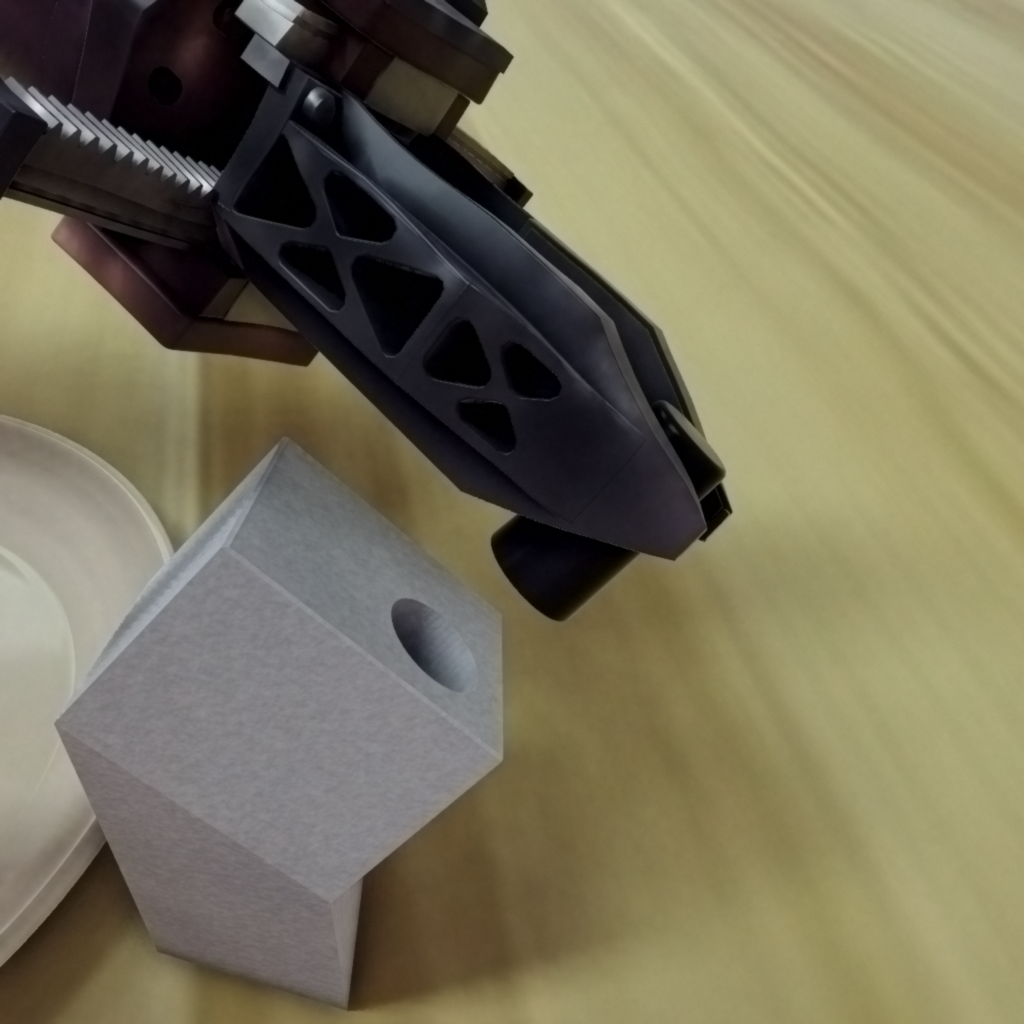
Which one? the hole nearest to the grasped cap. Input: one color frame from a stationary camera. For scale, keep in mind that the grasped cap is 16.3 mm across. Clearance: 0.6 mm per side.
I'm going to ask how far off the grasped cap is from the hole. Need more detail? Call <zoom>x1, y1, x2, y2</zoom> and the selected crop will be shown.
<zoom>320, 340, 860, 880</zoom>
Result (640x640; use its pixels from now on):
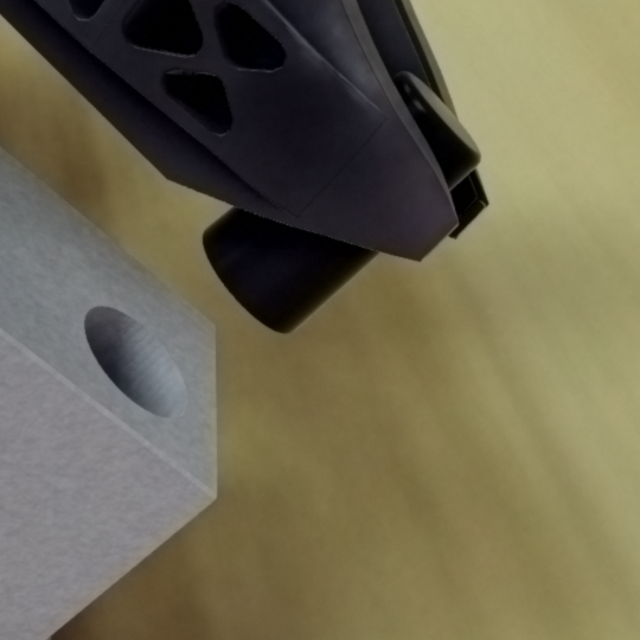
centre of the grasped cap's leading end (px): x=248, y=280
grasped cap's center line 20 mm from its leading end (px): x=373, y=173
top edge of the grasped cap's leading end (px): x=204, y=229
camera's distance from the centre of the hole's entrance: 14.4 cm
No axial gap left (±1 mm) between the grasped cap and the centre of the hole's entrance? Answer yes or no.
no
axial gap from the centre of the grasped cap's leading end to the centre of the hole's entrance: 18 mm
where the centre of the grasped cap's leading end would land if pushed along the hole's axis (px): x=145, y=373
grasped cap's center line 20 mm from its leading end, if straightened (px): x=371, y=170
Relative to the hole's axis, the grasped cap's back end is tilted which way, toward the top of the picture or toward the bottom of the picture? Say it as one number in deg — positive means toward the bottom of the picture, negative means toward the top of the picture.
1
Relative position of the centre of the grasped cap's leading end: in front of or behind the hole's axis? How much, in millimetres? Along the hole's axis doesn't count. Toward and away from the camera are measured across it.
1 mm in front
